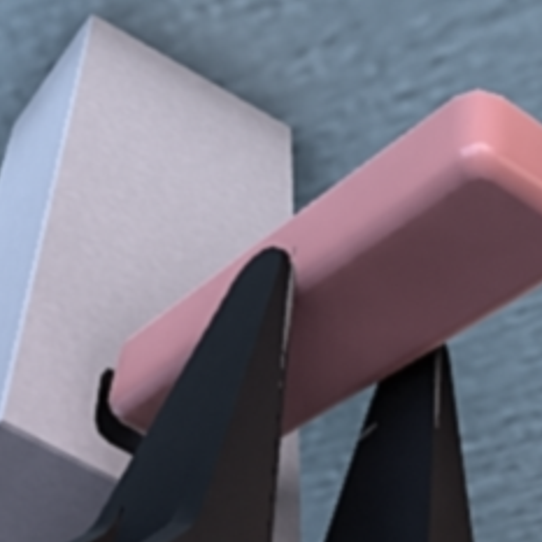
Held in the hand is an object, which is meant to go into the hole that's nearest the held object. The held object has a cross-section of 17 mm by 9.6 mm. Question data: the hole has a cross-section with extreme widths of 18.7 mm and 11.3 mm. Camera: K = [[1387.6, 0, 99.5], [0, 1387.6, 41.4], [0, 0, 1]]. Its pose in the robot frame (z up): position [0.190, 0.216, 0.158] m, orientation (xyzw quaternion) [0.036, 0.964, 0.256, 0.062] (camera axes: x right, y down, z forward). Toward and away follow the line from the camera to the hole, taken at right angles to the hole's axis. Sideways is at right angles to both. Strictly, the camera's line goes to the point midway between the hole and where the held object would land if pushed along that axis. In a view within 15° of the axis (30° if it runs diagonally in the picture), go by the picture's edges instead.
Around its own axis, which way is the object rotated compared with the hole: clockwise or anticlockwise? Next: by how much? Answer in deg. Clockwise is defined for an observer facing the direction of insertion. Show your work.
Across its leading end, its midline runs from [106, 381] to [218, 445]
Matched to the hole, that would run from [107, 379] to [217, 447]
So it's rolled about 2° anticlockwise
Answer: anticlockwise, 2°

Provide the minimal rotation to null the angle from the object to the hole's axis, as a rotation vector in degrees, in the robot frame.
[10, -7, 5]

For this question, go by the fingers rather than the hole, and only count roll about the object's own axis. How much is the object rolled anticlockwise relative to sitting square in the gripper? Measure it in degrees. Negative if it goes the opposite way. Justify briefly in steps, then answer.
Across its leading end, its midline runs from [106, 381] to [218, 445]
Square in the fingers, that would run from [105, 386] to [218, 439]
So it's rolled about 5° clockwise
Answer: -5

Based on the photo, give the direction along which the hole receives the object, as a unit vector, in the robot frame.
[0.60, 0.80, 0.00]

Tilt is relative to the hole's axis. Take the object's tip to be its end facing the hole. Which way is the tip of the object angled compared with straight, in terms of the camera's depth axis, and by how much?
Away from the camera, 9°

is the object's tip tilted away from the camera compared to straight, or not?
yes

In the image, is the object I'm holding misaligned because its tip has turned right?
No

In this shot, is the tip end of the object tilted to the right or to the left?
It's tilted to the left.

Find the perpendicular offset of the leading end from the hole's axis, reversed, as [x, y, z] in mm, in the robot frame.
[-1.5, 1.1, 0.7]
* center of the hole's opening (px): [168, 433]
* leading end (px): [163, 413]
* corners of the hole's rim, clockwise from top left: [102, 361], [239, 432], [237, 509], [91, 434]
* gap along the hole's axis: 1.6 mm
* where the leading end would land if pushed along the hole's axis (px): [155, 422]
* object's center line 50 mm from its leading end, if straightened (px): [443, 101]
